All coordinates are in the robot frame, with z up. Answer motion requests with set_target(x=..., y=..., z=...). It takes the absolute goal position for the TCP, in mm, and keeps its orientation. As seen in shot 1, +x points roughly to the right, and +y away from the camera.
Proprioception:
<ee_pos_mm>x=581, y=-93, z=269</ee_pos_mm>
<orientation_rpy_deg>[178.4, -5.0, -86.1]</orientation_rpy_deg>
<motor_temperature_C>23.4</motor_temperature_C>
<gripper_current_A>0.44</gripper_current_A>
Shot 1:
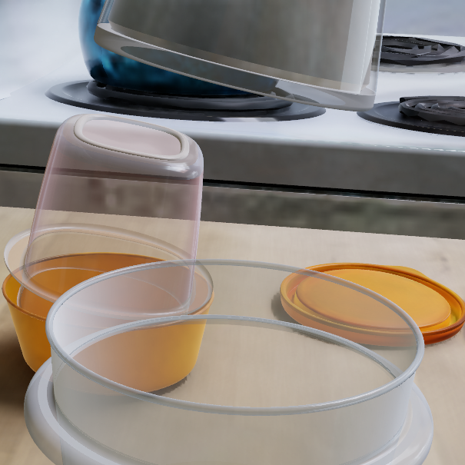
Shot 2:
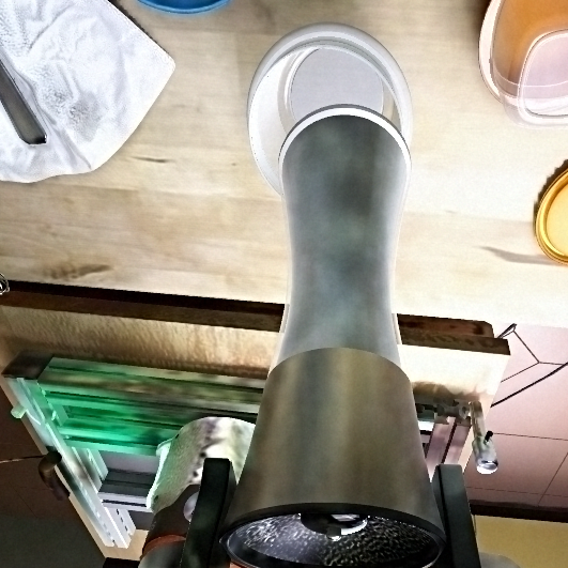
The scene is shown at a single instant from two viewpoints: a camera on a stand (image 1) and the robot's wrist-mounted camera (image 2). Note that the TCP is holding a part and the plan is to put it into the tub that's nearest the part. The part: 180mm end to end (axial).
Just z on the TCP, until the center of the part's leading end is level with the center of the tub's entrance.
set_target(x=581, y=-93, z=217)
